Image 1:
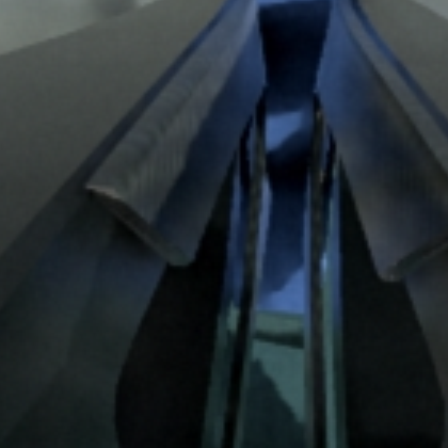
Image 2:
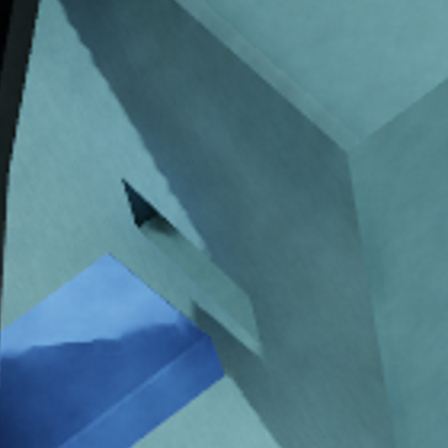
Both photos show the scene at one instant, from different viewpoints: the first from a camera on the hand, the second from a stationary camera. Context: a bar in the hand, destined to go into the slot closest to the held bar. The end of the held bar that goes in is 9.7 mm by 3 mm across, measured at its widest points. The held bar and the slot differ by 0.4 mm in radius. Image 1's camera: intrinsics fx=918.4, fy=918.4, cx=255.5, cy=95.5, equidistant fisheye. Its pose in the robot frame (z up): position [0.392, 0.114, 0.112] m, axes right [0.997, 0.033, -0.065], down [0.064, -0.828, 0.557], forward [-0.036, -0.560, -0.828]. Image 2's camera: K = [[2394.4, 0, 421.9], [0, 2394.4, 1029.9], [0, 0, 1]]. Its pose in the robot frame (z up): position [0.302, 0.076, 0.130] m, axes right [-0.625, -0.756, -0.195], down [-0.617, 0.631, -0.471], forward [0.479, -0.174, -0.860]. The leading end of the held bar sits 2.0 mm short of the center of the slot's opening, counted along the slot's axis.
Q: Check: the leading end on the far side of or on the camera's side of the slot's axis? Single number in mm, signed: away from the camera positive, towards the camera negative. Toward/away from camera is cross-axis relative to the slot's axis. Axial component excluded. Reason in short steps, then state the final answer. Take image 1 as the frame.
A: Image 1: leading end at (277, 302), slot at (271, 329)
Image 2: leading end at (168, 312), slot at (191, 261)
Let g be the gap along the axis, d the offset away from image 1's camera, and s the offset to the right in image 1
s ≈ 0.4 mm
In image 1 it looks 3.0 mm out along the axis: 0.66 g + 0.75 d = 3.0
In image 2 it looks 2.5 mm out along the axis: 0.96 g + 0.2 d + 0.21 s = 2.5
Solving: g = 2.1 mm, d = 2.2 mm
Answer: 2.2
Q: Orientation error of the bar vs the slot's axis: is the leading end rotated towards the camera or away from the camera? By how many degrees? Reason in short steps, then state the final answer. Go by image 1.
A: If it were straight, the bar would be seen about 43° from end-on
It's seen about 42° from end-on
Its tail end leans 43 - 42 = 1° towards the camera, so its leading end points away from the camera
Answer: away, 1°
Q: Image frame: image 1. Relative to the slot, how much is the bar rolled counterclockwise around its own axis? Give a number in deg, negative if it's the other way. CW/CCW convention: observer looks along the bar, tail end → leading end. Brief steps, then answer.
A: Across its leading end, its midline runs from (234, 300) to (320, 304)
Matched to the slot, that would run from (235, 294) to (319, 310)
So it's rolled about 11° counterclockwise
Answer: 11
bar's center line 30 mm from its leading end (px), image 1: (289, 72)
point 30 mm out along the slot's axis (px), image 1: (286, 102)
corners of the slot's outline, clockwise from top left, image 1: (229, 308), (322, 326), (315, 352), (220, 333)
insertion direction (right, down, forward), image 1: [-0.03, 0.83, 0.56]
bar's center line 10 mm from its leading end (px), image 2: (16, 424)
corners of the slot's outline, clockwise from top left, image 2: (121, 176), (249, 297), (261, 345), (136, 227)
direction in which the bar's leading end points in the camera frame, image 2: [0.75, -0.63, 0.19]
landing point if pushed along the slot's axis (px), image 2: (198, 289)
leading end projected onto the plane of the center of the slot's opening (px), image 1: (276, 314)
